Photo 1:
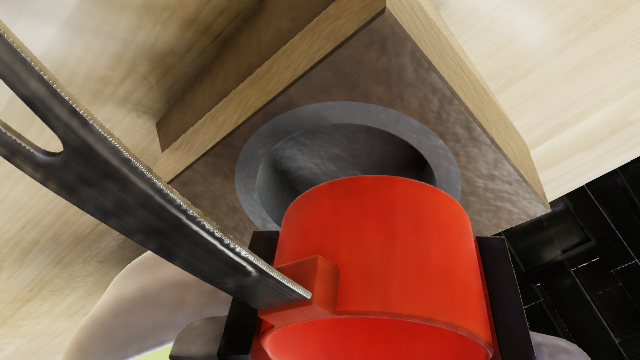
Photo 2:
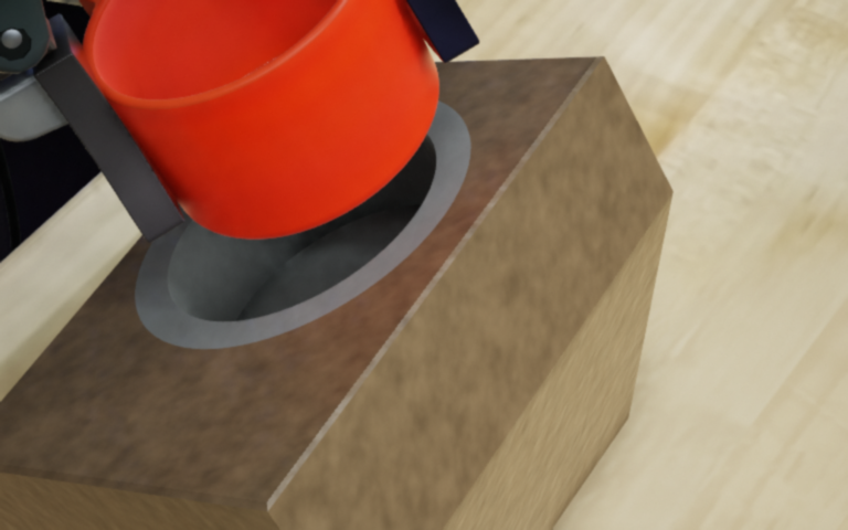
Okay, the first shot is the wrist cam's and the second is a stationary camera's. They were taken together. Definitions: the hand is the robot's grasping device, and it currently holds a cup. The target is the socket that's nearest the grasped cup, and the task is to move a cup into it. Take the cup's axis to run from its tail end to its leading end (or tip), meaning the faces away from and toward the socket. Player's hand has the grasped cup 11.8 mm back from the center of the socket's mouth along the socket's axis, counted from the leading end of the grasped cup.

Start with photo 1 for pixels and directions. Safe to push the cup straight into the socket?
Not yet. Tilt the cup's tail end 8.6° to the near side, pivoting on its leading end. Shift the cup 8.9 mm left and 0.7 mm to the far side. Then slide it straight in.
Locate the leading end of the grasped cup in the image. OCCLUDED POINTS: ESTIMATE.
[374, 225]
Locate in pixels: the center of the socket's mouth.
[344, 195]
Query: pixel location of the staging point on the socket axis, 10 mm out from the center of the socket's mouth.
[342, 220]
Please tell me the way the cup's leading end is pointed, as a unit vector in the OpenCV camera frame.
[0.08, -0.79, 0.61]
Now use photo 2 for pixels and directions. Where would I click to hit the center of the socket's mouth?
[300, 216]
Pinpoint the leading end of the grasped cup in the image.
[311, 139]
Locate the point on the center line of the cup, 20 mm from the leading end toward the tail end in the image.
[262, 57]
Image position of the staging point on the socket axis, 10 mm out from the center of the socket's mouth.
[273, 173]
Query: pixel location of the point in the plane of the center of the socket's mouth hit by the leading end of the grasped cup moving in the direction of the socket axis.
[342, 189]
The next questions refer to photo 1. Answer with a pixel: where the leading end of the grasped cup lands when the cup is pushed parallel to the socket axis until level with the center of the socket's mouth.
[374, 195]
